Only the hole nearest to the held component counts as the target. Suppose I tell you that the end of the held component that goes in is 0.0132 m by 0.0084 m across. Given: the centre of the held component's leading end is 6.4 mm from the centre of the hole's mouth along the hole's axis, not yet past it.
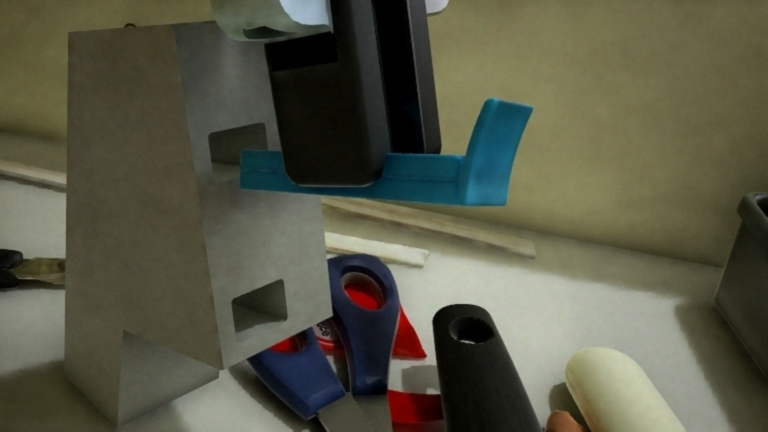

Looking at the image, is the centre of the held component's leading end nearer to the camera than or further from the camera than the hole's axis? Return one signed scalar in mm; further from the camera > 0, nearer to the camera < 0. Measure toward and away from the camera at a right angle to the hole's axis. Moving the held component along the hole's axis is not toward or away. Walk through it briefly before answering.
Leading end at [262, 170], hole at [240, 152]
Gap along the axis ≈ 6.4 mm
Pushed straight in, it lands at [243, 168]
Its miss has a component of 5.2 px further from the camera
Scale that way ≈ 3.64 px/mm
Offset = 5.2 / 3.64 = 1.4 mm
Answer: 1.4

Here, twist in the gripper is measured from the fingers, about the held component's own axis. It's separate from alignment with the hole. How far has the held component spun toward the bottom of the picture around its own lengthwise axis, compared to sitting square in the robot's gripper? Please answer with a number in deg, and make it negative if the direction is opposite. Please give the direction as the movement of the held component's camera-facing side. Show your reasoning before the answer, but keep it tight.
Across its leading end, its midline runs from [262, 189] to [263, 151]
Square in the fingers, that would run from [265, 189] to [259, 151]
So it's rolled about 14° toward the top of the picture
Answer: -14

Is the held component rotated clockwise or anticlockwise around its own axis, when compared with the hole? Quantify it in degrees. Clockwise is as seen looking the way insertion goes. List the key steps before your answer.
Across its leading end, its midline runs from [262, 189] to [263, 151]
Matched to the hole, that would run from [265, 189] to [259, 151]
So it's rolled about 14° clockwise
Answer: 14° clockwise

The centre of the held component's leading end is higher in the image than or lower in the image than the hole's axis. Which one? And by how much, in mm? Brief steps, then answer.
Leading end at [262, 170], hole at [240, 152]
Gap along the axis ≈ 6.4 mm
Pushed straight in, it lands at [243, 168]
Its miss has a component of 15.5 px toward the bottom of the picture
Scale that way ≈ 4.58 px/mm
Offset = 15.5 / 4.58 = 3.4 mm
Answer: 3.4 mm lower
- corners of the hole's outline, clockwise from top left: [207, 133], [264, 121], [270, 169], [214, 184]
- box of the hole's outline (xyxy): [207, 121, 270, 184]
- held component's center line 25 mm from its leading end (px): [348, 173]
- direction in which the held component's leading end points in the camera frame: [-0.76, -0.06, 0.64]
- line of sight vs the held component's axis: 40°
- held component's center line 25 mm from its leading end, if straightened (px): [347, 181]
